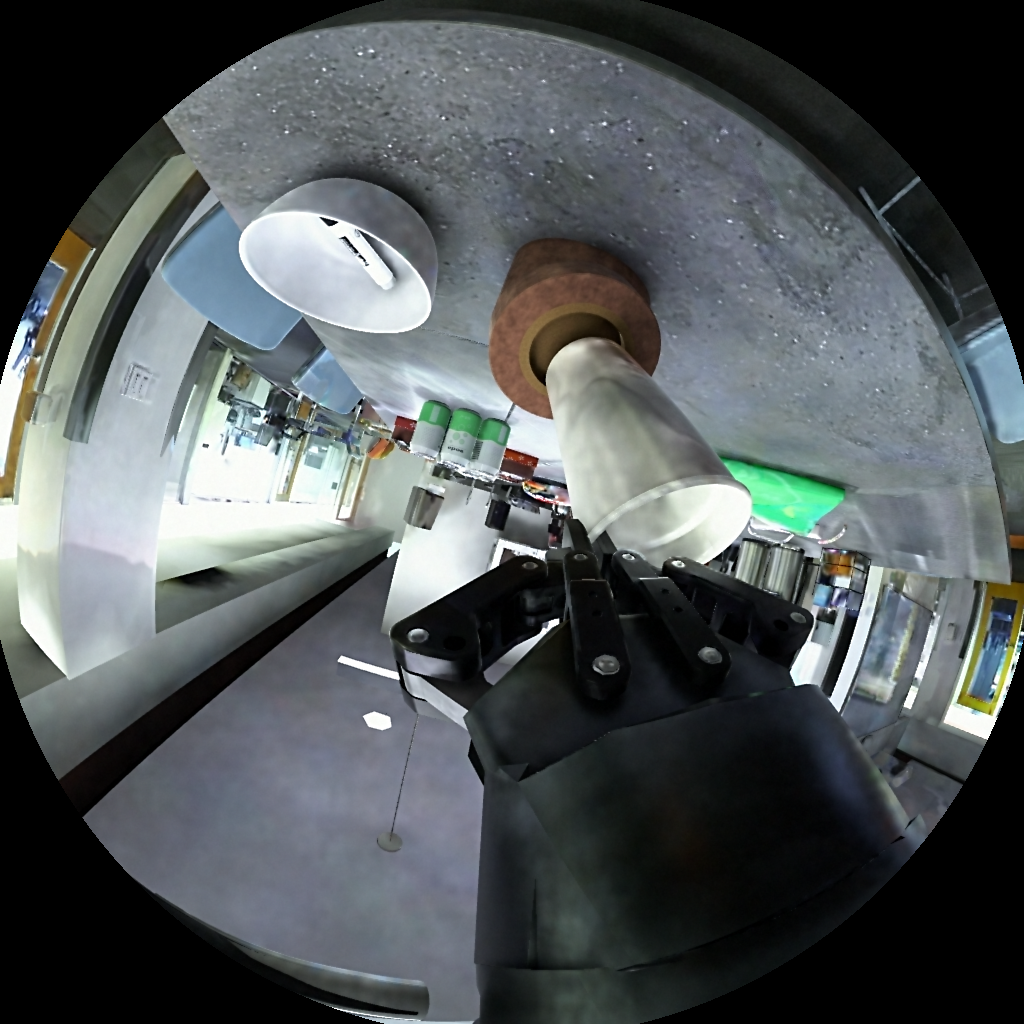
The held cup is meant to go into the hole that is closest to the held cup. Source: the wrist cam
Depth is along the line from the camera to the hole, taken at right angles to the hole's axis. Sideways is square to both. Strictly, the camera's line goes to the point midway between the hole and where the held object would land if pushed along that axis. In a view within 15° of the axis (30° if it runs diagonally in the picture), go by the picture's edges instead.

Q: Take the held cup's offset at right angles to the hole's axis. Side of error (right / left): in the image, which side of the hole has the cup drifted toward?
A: Right

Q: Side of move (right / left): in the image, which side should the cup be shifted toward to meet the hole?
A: Left

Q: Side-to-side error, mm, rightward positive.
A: 2.7 mm

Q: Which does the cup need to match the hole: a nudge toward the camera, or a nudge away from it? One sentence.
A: It needs a nudge toward the camera.

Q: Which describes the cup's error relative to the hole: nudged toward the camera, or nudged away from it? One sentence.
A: It's nudged away from the camera.

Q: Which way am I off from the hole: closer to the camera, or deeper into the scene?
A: Deeper into the scene.

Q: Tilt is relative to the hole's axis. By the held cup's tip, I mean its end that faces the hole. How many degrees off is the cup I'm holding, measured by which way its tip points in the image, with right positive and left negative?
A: -5.3°

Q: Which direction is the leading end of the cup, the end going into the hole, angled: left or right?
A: left
